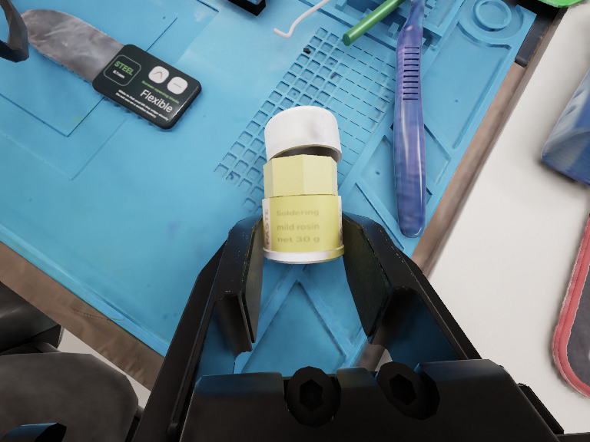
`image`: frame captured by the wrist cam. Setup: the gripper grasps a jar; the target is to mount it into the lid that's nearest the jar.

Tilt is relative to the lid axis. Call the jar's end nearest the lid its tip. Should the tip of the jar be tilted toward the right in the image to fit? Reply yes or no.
no

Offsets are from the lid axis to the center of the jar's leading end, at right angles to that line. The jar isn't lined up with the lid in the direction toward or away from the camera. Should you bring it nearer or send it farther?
Farther

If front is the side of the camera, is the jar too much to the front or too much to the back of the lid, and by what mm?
Too much to the front, 9.9 mm.

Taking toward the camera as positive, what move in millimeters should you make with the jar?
-9.9 mm

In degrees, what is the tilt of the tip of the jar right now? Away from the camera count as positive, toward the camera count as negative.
-11.0°

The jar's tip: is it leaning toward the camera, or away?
toward

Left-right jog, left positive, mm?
-2.0 mm

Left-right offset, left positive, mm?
2.0 mm

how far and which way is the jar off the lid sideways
2.0 mm left
